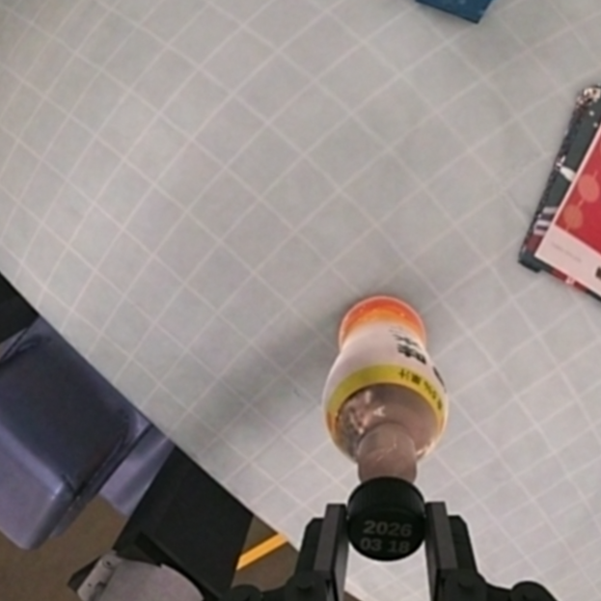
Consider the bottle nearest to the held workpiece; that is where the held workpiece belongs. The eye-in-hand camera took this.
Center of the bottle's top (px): (387, 472)
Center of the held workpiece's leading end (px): (386, 507)
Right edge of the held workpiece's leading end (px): (425, 506)
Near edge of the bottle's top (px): (386, 447)
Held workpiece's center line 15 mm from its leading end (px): (386, 533)
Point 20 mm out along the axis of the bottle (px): (387, 503)

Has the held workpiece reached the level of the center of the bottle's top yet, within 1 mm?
No
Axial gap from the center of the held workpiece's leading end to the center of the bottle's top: 18.5 mm
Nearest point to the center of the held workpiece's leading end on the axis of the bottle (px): (387, 501)
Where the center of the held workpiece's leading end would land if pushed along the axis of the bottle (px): (385, 478)
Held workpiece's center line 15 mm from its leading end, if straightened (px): (386, 534)

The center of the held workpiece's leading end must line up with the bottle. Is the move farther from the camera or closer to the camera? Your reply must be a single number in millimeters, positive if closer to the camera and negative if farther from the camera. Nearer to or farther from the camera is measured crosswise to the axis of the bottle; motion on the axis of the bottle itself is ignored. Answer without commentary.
3.2

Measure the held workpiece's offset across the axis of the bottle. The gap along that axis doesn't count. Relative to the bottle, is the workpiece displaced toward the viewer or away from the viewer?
Away from the viewer

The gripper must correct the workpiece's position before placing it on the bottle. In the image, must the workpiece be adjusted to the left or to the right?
To the right
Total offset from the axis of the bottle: 3.2 mm
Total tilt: 1°
